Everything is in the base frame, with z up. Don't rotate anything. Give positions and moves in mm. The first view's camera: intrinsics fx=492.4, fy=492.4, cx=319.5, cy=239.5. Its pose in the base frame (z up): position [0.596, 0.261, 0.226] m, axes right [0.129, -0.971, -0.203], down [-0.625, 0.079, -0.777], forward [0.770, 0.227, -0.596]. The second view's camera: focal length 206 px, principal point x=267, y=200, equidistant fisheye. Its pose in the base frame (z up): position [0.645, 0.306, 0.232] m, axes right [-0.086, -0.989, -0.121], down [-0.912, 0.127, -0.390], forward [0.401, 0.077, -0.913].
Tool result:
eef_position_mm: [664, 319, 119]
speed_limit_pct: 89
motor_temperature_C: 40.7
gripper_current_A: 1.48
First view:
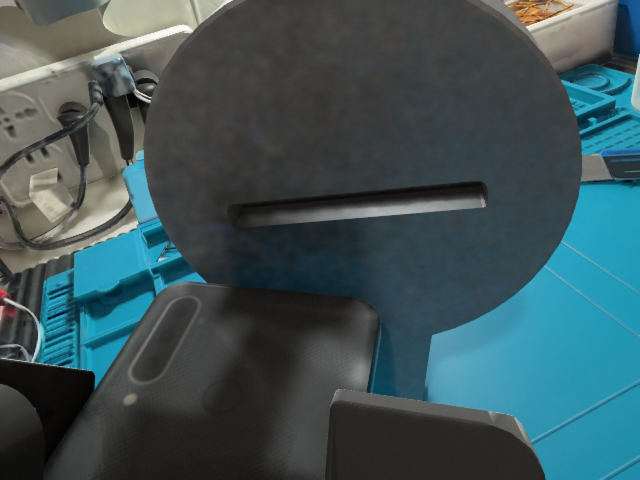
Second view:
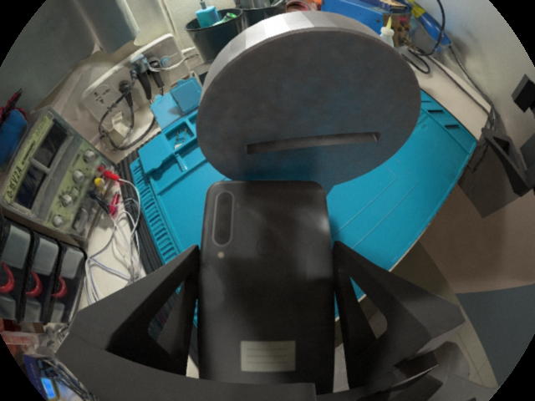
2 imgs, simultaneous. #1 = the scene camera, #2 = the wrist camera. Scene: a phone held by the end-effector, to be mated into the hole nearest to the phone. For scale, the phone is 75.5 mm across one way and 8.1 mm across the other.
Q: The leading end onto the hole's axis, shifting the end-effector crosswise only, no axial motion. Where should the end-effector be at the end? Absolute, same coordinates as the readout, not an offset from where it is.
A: [664, 288, 148]

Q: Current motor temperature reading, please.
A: 40.7 C
